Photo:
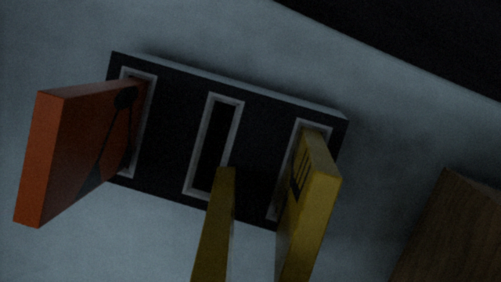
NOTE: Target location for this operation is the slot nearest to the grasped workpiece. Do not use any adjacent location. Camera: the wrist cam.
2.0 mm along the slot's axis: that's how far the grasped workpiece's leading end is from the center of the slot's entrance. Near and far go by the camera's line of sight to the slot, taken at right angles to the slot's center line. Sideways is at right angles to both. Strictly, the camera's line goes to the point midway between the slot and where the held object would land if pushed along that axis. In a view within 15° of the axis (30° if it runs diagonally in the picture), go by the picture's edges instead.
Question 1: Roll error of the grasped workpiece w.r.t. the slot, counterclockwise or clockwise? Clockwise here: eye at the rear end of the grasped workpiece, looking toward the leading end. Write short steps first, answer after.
Across its leading end, its midline runs from [216, 208] to [234, 209]
Matched to the slot, that would run from [216, 206] to [234, 211]
So it's rolled about 14° counterclockwise
Answer: counterclockwise
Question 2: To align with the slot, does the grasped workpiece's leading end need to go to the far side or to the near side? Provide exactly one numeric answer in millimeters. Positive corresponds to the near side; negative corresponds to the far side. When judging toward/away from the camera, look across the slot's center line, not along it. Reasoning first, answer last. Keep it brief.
Leading end at [225, 209], slot at [212, 148]
Gap along the axis ≈ 2.0 mm
Pushed straight in, it lands at [226, 207]
Its miss has a component of 45.9 px to the far side
Scale that way ≈ 2.5 px/mm
Offset = 45.9 / 2.5 = 18.4 mm
Answer: 18.4
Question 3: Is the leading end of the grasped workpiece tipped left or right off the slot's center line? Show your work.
Leading end at [225, 209]
50 mm back along its center line: [217, 271]
If it were straight, that would be at [203, 268]
The difference has a component of 14.3 px right
At about 3.59 px/mm, that's 14.3 / 3.59 = 4.0 mm
Its rear end leans asin(4.0 / 50) = 5° that way, so its leading end points left
Answer: left
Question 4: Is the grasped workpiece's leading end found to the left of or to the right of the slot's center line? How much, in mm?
right, 15.1 mm
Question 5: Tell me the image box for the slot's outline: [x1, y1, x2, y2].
[187, 97, 238, 198]
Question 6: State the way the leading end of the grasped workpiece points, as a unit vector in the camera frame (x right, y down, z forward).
[-0.01, -0.20, 0.98]
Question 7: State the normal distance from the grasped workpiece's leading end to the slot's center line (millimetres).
23.8 mm
